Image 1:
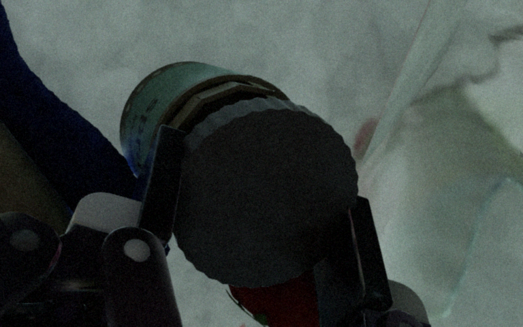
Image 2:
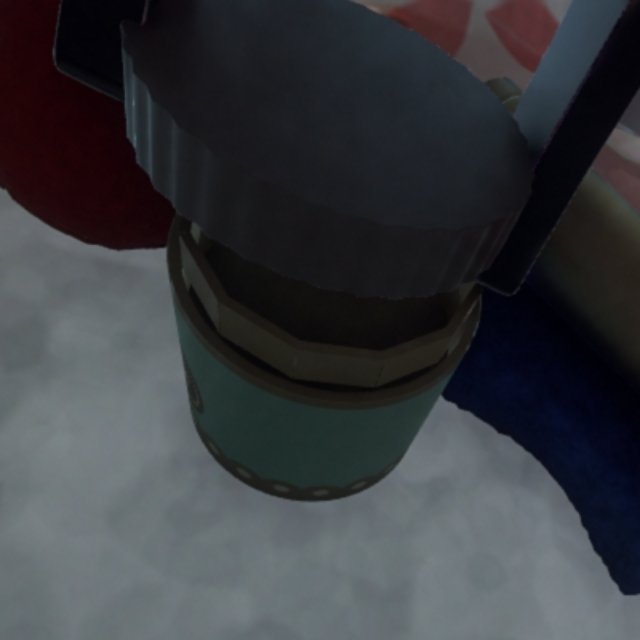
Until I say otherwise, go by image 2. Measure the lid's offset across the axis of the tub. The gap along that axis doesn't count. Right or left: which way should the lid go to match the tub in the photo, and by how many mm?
Right, 2.6 mm
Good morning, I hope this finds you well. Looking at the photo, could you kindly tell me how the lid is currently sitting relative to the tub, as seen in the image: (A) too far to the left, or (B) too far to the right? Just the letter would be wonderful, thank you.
A
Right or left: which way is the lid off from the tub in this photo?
It's off to the left.
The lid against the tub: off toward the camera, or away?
away
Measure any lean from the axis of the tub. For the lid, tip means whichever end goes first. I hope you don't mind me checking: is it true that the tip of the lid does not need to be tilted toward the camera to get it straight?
Yes
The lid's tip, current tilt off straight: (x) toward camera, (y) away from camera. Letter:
x
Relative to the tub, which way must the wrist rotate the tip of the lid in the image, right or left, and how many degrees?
Right, 3.5 degrees
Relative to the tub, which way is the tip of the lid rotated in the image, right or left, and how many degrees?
Left, 3.5 degrees
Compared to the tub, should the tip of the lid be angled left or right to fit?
Right.
